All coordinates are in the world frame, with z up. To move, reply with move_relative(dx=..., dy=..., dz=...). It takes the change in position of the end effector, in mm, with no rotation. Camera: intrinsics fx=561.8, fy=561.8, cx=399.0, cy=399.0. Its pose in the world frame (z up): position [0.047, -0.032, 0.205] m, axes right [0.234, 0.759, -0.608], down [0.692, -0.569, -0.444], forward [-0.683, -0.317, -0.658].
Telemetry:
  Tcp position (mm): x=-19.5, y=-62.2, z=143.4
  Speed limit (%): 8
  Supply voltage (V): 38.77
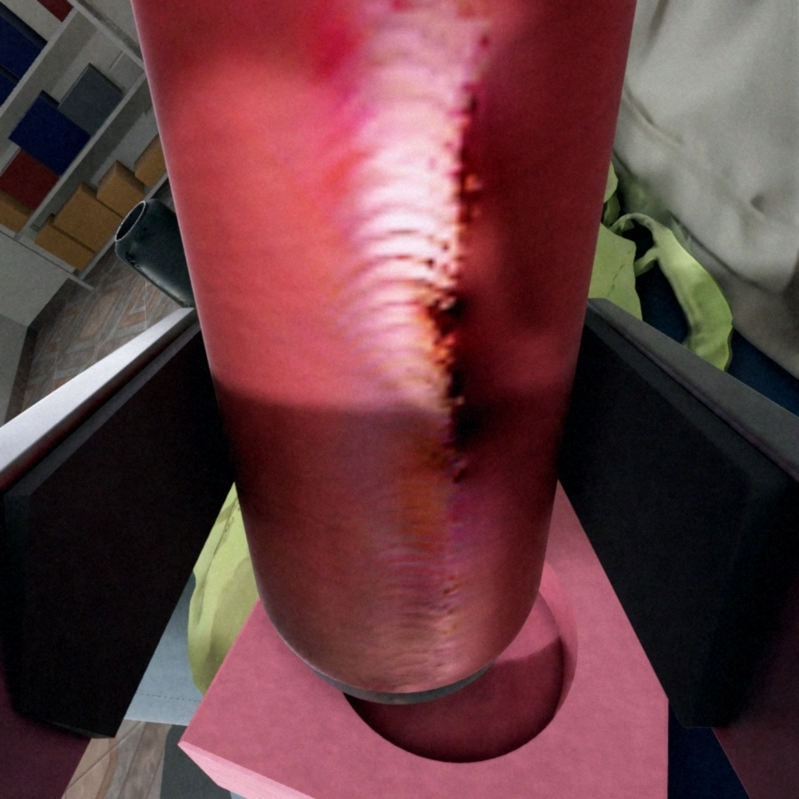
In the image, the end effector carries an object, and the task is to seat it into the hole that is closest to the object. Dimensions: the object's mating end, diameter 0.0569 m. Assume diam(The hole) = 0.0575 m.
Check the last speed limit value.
8%

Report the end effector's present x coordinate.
-19.5
